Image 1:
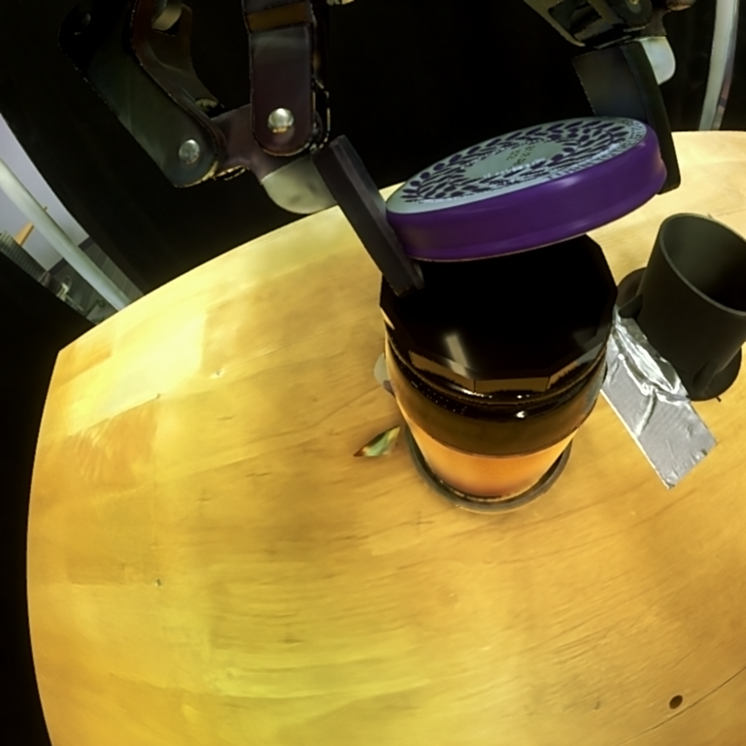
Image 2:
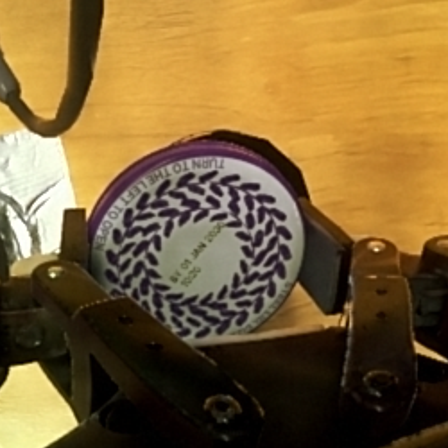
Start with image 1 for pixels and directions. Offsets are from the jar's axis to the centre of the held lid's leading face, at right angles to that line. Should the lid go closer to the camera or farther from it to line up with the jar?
Closer

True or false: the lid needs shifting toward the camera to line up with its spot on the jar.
True

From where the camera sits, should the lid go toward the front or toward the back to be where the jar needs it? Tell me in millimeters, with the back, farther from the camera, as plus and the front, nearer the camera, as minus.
-12.2 mm

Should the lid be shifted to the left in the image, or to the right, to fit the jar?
It should be shifted to the left.

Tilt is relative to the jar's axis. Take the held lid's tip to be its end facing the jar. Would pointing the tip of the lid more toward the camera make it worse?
Yes

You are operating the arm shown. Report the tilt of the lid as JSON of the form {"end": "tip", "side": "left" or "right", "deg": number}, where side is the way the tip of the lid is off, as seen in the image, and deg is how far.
{"end": "tip", "side": "right", "deg": 19}
